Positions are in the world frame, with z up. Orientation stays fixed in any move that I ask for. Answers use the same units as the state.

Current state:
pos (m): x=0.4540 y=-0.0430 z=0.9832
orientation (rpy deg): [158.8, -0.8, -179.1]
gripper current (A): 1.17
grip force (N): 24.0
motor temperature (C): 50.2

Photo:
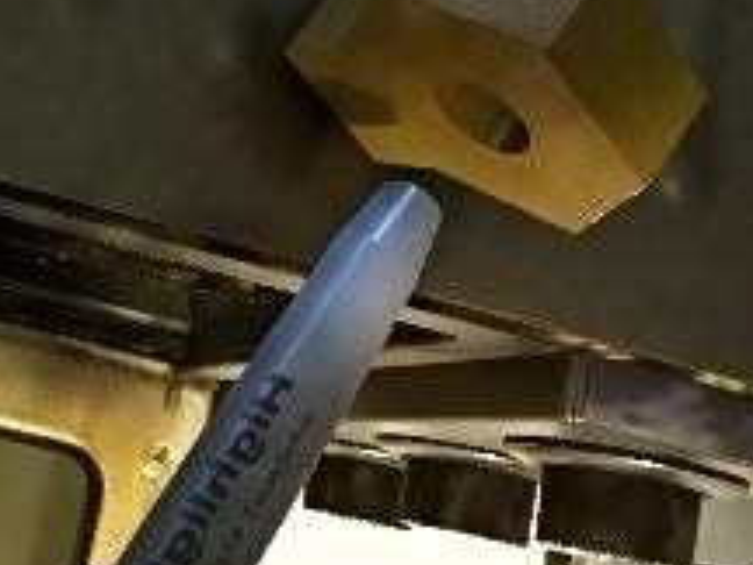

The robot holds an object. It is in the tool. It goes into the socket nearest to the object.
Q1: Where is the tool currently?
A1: x=0.4540 y=-0.0430 z=0.9832

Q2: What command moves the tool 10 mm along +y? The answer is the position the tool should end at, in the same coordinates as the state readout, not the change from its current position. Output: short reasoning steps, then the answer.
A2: Now at x=0.4540 y=-0.0430 z=0.9832
Move by x=0.0000 y=0.0100 z=0.0000
x: 0.4540 + 0.0000 = 0.4540
y: -0.0430 + 0.0100 = -0.0330
z: 0.9832 + 0.0000 = 0.9832
Answer: x=0.4540 y=-0.0330 z=0.9832
